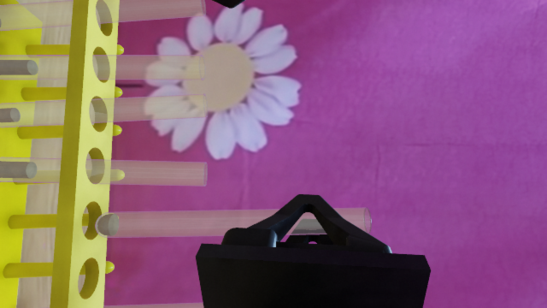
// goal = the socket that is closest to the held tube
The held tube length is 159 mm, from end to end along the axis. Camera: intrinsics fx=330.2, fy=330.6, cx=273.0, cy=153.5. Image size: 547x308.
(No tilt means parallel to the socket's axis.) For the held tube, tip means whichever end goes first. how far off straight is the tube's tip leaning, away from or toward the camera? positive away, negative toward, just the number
+2°
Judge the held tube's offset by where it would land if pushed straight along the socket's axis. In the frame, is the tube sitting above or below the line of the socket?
Below
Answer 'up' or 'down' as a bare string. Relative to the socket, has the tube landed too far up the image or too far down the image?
down
